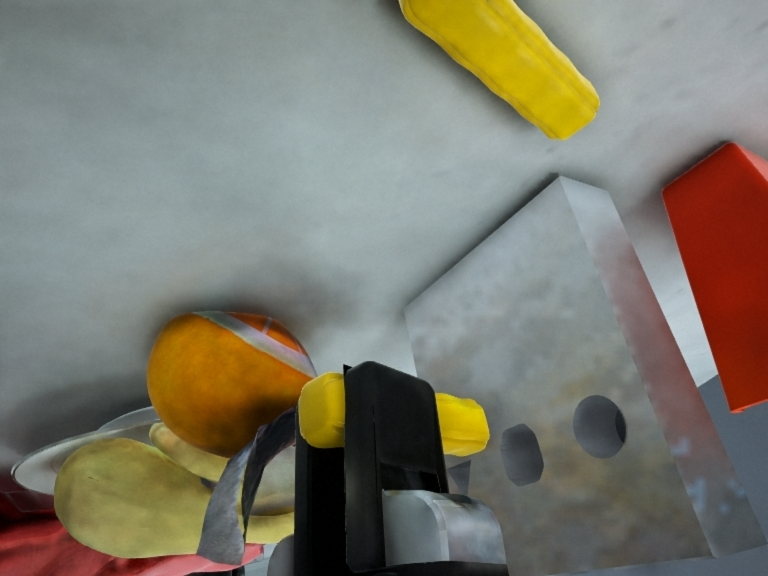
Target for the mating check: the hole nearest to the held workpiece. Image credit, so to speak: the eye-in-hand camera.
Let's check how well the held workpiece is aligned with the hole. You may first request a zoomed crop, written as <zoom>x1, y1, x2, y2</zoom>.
<zoom>380, 320, 600, 540</zoom>
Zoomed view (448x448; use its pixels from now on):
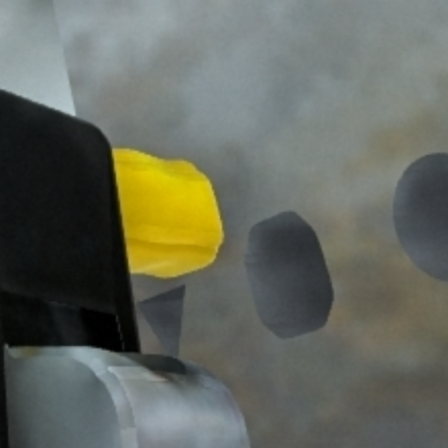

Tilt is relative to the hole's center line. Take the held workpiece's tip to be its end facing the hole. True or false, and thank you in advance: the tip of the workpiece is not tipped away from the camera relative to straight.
False

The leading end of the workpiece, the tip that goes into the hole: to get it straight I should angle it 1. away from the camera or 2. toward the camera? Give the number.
2

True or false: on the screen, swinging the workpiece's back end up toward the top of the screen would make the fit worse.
True

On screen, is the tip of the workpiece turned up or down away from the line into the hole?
down

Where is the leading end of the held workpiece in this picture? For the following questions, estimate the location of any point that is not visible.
(185, 220)

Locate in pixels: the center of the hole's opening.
(286, 274)

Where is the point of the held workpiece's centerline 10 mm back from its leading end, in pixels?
(138, 213)

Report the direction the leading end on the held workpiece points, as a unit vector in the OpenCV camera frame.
[0.69, 0.26, 0.68]

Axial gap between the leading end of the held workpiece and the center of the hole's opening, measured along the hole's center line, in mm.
17 mm

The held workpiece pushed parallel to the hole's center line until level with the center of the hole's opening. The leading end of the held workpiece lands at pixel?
(283, 217)

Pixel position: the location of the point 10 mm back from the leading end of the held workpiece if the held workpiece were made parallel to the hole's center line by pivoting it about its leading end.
(123, 221)
